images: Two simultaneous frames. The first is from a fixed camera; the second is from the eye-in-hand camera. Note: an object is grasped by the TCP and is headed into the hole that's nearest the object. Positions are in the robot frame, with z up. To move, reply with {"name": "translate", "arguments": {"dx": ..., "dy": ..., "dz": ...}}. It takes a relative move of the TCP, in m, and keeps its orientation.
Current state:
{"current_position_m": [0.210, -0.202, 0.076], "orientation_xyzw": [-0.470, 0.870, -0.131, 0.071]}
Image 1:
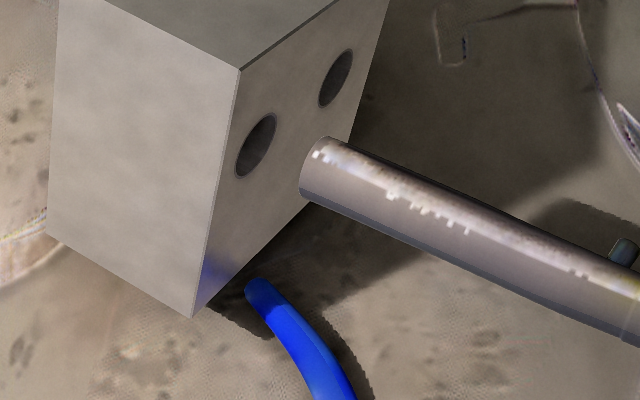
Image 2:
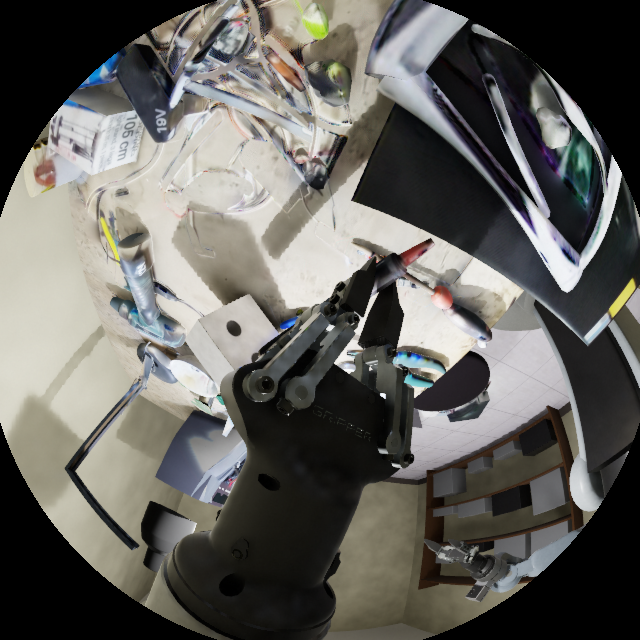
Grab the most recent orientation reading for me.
[-0.470, 0.870, -0.131, 0.071]
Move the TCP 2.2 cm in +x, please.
{"name": "translate", "arguments": {"dx": 0.022, "dy": 0.000, "dz": 0.000}}
